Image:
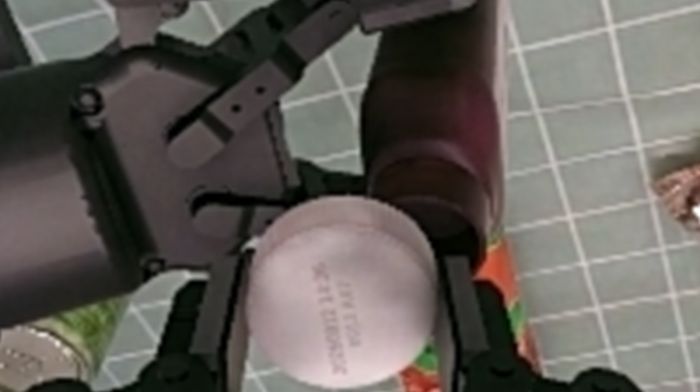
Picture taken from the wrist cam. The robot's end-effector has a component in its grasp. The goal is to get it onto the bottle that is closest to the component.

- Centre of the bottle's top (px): (422, 246)
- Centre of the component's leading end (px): (344, 276)
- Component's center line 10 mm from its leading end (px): (344, 300)
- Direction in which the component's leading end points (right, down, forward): [-0.12, -0.46, 0.88]
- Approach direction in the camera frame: [0.03, -0.62, 0.79]
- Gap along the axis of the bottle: 33.6 mm
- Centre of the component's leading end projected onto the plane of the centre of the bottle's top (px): (363, 186)
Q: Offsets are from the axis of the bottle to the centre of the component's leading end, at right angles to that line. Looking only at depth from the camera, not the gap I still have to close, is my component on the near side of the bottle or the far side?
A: It's on the near side.
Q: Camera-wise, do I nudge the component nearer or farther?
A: farther
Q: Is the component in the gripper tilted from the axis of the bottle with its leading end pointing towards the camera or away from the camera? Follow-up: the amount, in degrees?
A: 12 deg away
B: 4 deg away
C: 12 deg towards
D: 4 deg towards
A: A
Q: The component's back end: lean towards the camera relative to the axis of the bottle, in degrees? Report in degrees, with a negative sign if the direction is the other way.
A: 12
